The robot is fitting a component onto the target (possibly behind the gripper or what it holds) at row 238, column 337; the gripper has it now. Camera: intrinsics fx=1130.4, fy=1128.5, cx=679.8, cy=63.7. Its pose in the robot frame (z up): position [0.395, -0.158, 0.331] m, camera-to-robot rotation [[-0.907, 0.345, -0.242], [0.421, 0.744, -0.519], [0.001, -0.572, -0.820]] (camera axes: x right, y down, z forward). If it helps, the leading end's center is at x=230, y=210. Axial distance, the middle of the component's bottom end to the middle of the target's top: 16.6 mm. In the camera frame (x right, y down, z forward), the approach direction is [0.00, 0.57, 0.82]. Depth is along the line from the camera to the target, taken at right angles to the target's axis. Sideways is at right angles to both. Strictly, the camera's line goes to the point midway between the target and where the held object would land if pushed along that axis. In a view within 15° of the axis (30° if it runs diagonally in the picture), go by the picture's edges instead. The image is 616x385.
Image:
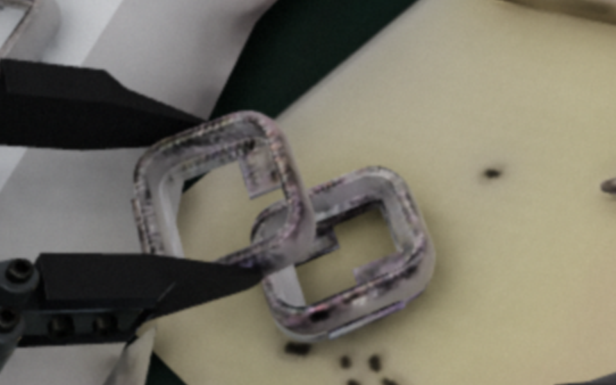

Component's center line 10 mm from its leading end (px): x=218, y=194
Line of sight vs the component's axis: 34 degrees
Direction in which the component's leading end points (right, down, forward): [0.02, 0.56, 0.83]
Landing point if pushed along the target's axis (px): x=248, y=236

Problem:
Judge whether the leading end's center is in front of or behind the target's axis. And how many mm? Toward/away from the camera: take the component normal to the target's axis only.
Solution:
Behind, 16.5 mm

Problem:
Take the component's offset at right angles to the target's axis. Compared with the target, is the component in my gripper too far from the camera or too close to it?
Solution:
It's too far from the camera.

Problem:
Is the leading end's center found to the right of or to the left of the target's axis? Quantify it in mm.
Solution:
Left, 20.7 mm

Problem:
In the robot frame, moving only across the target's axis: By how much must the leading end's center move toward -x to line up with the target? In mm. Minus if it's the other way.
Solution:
23.8

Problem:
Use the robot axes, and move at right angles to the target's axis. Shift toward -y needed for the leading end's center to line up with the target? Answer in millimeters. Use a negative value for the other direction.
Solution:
-11.7

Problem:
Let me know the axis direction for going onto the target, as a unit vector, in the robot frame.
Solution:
[0.00, 0.00, -1.00]

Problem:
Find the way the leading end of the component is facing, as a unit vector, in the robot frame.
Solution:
[-0.02, 0.00, -1.00]

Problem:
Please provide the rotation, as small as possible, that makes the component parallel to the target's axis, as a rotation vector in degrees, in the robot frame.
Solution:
[0, -1, 0]
